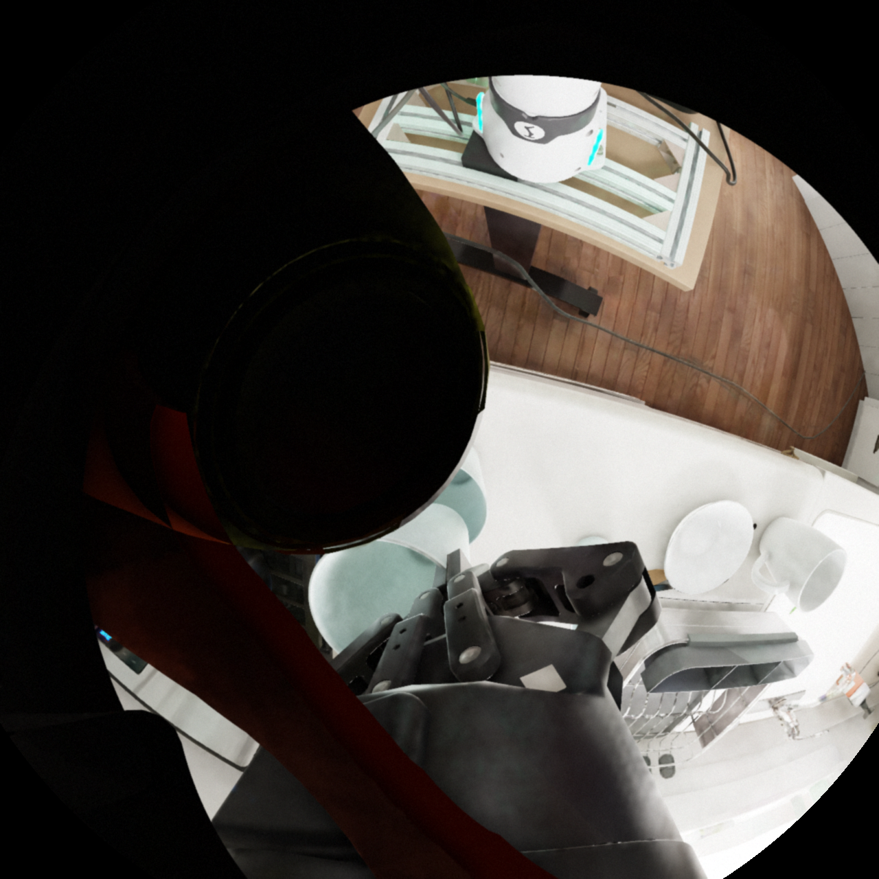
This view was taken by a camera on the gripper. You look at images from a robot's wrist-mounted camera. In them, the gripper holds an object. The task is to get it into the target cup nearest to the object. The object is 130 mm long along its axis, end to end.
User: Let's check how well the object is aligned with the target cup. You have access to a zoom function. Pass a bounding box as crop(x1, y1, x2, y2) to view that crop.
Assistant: crop(260, 390, 630, 760)
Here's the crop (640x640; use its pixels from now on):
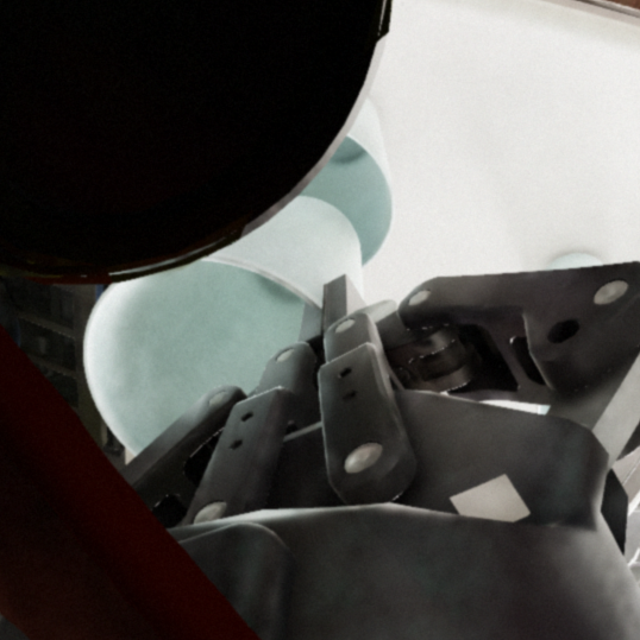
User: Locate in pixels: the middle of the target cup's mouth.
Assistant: (301, 206)
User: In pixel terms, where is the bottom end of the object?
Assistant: (303, 250)
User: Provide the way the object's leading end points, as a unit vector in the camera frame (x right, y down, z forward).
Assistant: [0.18, -0.08, 0.98]
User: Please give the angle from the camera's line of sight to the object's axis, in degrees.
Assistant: 23
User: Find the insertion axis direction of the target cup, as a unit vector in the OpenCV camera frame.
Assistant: [0.17, -0.25, 0.95]
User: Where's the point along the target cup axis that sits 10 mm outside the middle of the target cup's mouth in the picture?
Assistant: (298, 215)
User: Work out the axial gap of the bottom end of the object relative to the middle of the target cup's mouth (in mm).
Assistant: 8
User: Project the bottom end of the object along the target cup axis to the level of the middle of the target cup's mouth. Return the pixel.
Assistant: (306, 242)
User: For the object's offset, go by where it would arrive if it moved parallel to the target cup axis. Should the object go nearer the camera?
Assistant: Yes
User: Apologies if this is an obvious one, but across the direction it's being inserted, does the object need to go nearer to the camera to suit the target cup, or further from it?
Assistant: nearer
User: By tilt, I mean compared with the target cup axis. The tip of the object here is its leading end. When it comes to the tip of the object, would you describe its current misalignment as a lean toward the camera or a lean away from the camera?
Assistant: Away
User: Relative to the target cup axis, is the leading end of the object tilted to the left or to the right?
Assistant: right
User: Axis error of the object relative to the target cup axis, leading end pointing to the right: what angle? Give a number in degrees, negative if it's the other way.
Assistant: 4
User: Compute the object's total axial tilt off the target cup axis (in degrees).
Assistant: 10
